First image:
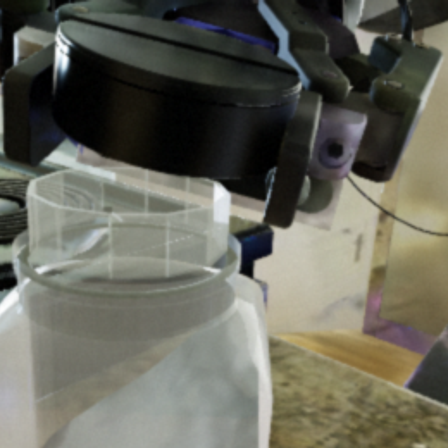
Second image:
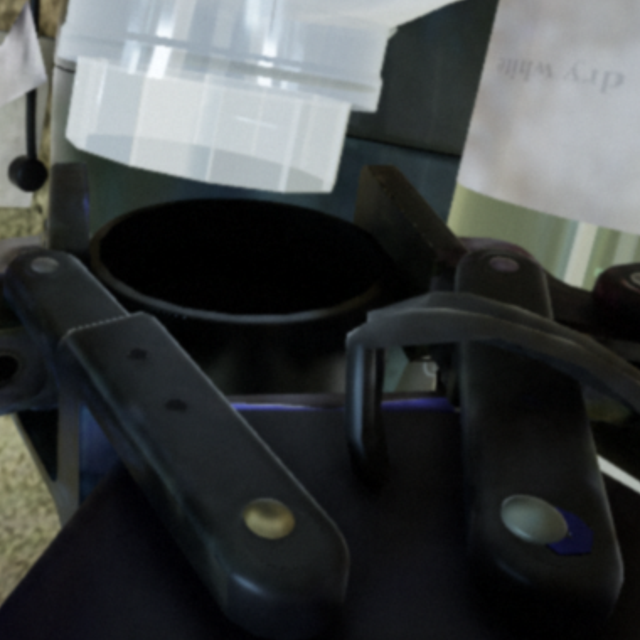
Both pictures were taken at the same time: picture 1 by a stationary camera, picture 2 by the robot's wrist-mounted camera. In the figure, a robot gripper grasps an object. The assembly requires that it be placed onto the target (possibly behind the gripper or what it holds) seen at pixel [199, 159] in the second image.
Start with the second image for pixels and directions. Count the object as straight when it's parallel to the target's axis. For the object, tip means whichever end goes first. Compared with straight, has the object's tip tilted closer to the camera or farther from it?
Closer to the camera.
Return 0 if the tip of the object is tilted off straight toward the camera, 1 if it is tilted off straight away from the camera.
0
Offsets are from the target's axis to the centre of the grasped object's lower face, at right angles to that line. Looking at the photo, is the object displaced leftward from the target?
No
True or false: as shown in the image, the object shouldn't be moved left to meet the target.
False
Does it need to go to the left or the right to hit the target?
left
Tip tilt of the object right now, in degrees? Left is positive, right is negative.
+8°
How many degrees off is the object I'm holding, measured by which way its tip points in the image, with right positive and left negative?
-8°
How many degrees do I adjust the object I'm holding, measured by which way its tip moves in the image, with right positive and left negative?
8°
